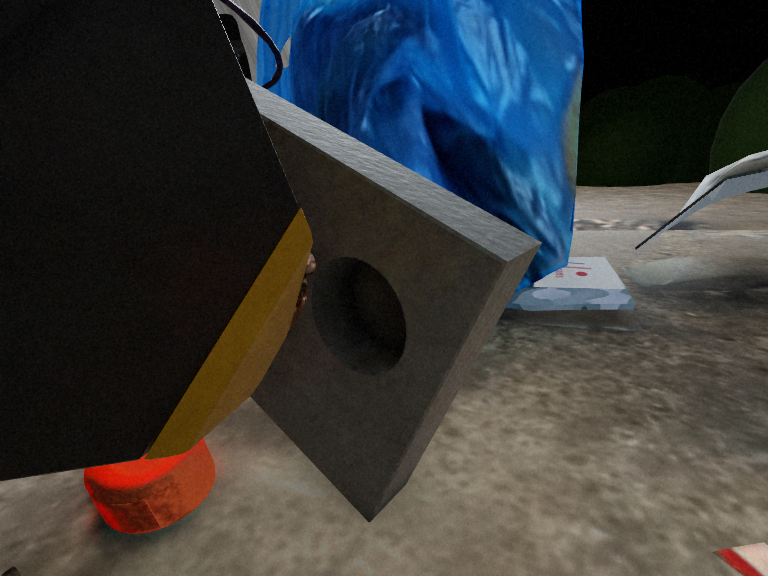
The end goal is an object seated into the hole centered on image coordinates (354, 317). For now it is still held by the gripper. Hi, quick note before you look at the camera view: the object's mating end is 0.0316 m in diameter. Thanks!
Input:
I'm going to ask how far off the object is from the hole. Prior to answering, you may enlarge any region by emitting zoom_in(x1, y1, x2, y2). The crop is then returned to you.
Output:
zoom_in(130, 30, 550, 450)
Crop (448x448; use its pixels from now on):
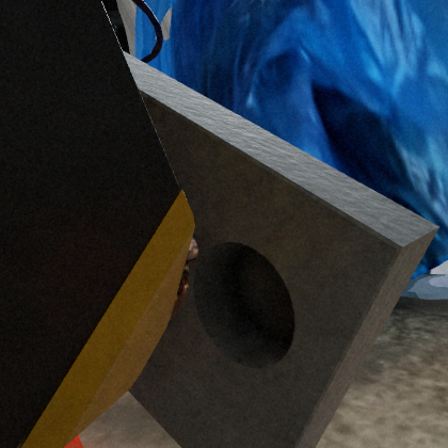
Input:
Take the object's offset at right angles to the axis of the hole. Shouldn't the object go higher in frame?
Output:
No
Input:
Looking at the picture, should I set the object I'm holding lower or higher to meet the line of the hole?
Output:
lower
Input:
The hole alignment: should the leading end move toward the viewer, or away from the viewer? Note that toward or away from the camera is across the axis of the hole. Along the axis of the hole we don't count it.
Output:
toward
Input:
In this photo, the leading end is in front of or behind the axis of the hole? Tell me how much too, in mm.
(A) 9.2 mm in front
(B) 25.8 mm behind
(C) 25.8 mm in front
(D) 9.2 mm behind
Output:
D
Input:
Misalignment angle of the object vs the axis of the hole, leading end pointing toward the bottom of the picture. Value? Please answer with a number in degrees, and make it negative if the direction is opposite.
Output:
0
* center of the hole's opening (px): (239, 307)
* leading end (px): (189, 247)
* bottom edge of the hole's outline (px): (263, 368)
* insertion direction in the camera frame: [0.62, -0.27, 0.74]
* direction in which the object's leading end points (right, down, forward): [0.62, -0.27, 0.73]
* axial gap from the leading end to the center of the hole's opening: 0.8 mm
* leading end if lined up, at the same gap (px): (237, 308)
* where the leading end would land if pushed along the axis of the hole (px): (191, 246)
